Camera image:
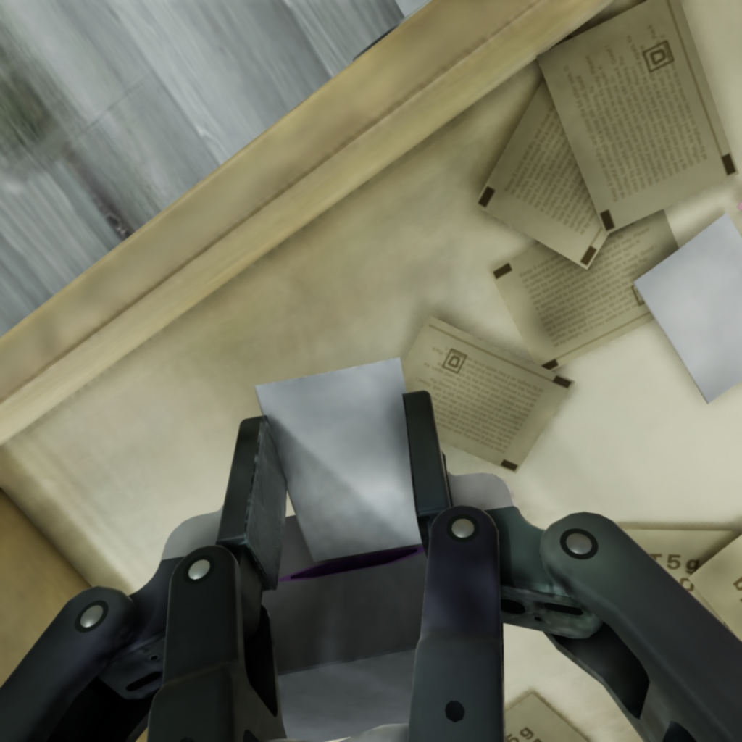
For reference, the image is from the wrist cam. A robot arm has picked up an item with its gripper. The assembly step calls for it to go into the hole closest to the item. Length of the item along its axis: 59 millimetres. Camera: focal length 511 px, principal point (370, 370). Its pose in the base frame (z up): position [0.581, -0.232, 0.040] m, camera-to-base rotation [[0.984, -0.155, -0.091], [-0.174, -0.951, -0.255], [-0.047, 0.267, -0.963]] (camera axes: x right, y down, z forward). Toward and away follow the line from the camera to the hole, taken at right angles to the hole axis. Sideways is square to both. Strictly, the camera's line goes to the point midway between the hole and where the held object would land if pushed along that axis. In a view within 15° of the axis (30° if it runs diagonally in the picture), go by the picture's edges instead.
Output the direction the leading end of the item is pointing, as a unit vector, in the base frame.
[0.05, -0.99, -0.12]

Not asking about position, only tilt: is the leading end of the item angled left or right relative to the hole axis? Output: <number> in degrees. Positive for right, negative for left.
-6

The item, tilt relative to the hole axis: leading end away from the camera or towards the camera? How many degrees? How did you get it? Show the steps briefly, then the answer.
Leading end at (375, 552)
50 mm back along its center line: (331, 402)
If it were straight, that would be at (323, 431)
The difference has a component of 27.8 px away from the camera
At about 2.52 px/mm, that's 27.8 / 2.52 = 11.0 mm
Its rear end leans asin(11.0 / 50) = 13° that way, so its leading end points towards the camera
Final answer: 13° towards

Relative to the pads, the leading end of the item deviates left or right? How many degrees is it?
3° right

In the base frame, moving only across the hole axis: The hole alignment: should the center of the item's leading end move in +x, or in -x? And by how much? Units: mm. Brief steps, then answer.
Move right ≈ -7.3 mm, along [0.93, 0.19, -0.31]
Move away from the camera ≈ 0.7 mm, along [-0.35, 0.31, -0.88]
x: -7.3 × 0.93 + 0.7 × -0.35 = -7.0 mm
Final answer: 7.0 mm -x

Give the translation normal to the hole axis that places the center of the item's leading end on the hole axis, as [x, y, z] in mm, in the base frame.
[-7.1, -1.2, 1.6]

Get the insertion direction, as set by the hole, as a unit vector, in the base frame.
[0.07, -0.93, -0.36]

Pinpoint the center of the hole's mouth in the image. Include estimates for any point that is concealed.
(353, 563)

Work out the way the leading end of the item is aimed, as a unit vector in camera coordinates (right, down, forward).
[0.23, 0.90, 0.36]

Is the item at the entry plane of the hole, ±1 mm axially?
yes

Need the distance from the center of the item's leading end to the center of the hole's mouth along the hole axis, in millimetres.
1.0

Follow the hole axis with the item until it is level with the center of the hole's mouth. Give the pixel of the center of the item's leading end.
(376, 554)
